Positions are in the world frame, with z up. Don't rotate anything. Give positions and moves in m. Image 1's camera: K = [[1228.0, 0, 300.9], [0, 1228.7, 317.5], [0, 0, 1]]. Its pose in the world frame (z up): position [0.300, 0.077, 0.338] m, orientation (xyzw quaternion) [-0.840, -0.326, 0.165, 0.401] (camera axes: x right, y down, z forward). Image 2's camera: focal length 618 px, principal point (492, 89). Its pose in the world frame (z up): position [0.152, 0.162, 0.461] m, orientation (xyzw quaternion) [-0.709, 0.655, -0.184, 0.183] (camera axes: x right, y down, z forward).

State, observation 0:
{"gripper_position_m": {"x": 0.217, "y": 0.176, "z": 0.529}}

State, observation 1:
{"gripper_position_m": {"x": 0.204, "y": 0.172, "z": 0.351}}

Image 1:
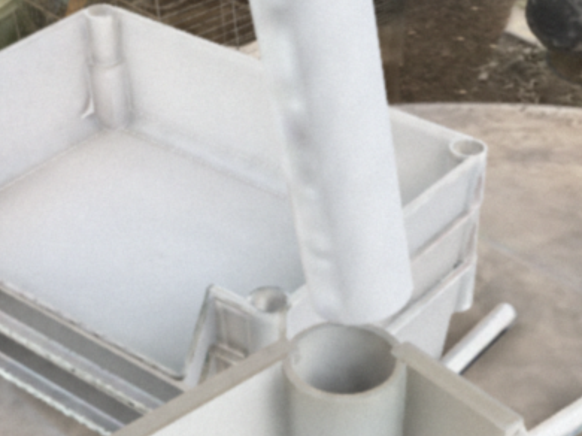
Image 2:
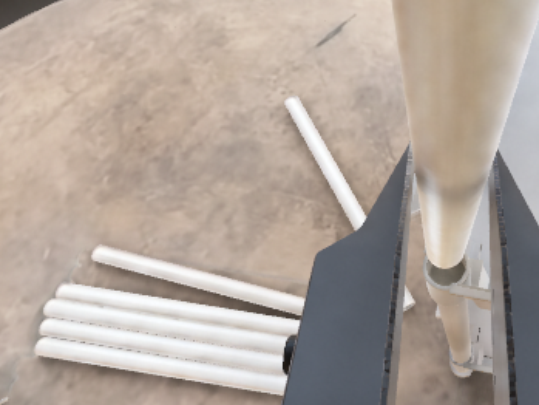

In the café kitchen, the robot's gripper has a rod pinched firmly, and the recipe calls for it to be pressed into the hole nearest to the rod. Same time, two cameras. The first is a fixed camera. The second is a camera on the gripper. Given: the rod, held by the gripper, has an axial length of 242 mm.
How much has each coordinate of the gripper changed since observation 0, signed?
{"x": -0.013, "y": -0.004, "z": -0.178}
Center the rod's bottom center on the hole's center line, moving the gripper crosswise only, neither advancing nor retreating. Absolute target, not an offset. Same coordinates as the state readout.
{"x": 0.201, "y": 0.172, "z": 0.351}
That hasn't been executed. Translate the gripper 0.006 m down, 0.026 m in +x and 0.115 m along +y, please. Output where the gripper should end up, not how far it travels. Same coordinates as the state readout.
{"x": 0.230, "y": 0.287, "z": 0.345}
